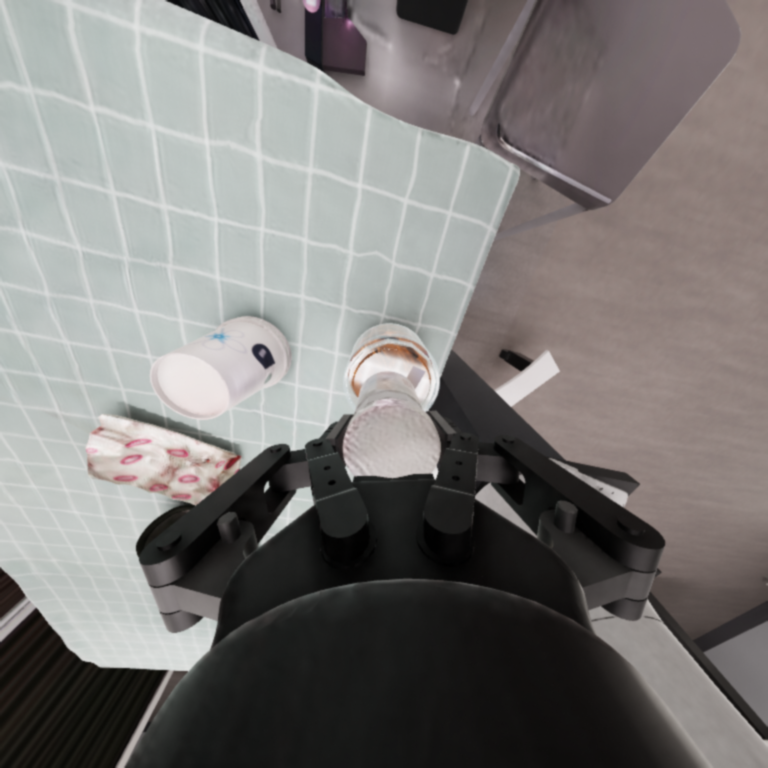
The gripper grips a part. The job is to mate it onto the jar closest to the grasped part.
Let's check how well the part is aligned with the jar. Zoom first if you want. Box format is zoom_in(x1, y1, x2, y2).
zoom_in(340, 360, 480, 500)
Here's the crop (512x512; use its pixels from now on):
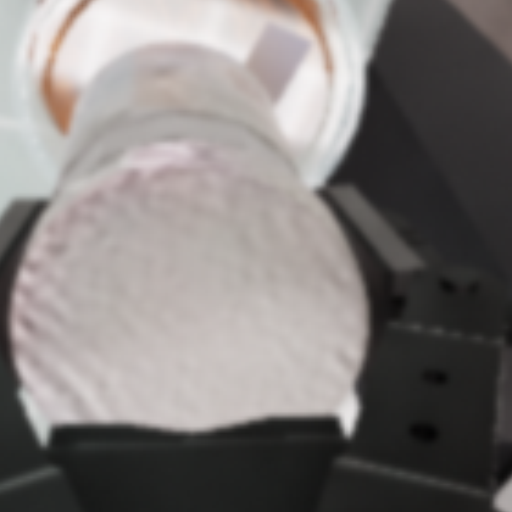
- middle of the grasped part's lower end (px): (186, 296)
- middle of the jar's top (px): (181, 252)
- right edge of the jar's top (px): (314, 243)
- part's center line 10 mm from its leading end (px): (188, 331)
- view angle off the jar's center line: 36.6°
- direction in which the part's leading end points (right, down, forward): [0.00, -0.29, 0.96]
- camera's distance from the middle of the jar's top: 15.3 cm
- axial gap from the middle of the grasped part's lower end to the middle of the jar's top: 16.1 mm
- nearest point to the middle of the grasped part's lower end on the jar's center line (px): (185, 311)
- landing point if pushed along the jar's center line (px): (182, 238)

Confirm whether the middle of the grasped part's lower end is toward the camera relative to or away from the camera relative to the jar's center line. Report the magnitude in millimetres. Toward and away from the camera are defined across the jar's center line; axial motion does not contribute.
3.1 mm toward

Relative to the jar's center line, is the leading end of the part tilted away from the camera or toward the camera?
away

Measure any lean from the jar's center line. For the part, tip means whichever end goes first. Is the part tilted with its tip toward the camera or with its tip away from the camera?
It's tilted 8.2° with its tip away from the camera.
